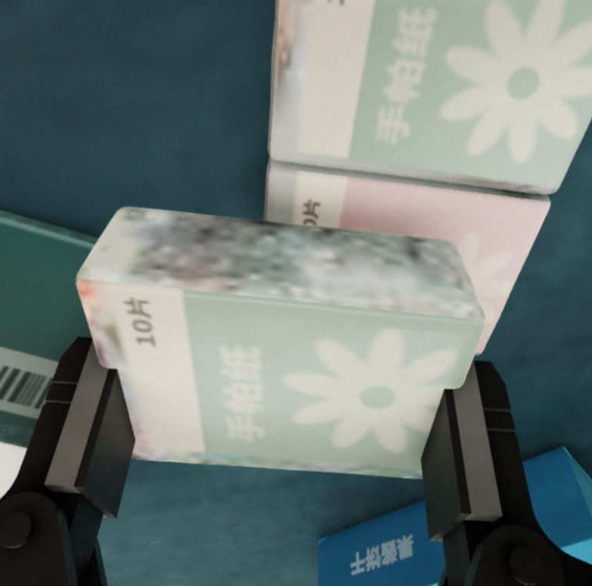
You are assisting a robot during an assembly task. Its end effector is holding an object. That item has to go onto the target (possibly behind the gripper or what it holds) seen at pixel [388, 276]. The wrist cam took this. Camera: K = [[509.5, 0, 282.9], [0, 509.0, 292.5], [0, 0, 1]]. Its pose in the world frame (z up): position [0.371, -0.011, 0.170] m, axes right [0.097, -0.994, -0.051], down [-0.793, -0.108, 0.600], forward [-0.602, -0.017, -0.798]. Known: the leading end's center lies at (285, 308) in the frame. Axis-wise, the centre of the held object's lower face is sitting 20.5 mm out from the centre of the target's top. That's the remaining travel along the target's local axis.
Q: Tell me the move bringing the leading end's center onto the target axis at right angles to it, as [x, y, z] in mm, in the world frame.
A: [-1.2, -27.4, 0.0]
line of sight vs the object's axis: 40°
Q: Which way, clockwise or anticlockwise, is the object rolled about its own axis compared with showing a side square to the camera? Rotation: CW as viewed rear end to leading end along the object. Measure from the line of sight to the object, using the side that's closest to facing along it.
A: anticlockwise
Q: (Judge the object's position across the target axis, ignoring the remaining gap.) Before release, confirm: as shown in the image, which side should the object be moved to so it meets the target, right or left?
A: Right
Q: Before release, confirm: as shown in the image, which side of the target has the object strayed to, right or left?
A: Left
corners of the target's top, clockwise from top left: (270, 170), (554, 202), (481, 359), (255, 335)
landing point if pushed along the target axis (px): (289, 261)
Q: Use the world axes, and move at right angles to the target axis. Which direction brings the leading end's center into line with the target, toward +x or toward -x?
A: -x
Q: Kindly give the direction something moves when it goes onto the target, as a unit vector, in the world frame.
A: [0.00, 0.00, -1.00]
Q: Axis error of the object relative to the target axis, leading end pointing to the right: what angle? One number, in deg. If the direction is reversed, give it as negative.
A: 0
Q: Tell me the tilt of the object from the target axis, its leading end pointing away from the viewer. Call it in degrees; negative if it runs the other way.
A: -1
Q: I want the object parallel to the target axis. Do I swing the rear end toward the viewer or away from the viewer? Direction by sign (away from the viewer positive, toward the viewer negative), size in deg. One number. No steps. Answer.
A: -1
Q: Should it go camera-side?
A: No.
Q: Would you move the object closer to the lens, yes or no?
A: No
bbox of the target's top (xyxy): [255, 170, 554, 359]
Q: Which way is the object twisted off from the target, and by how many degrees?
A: Counterclockwise, 4°
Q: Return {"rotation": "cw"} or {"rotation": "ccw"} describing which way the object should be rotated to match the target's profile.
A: {"rotation": "cw"}
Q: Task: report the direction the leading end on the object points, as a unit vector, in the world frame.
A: [0.03, 0.00, -1.00]
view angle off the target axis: 36°
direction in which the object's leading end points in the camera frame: [0.06, -0.62, 0.78]
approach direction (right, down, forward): [0.05, -0.60, 0.80]
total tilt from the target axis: 1°
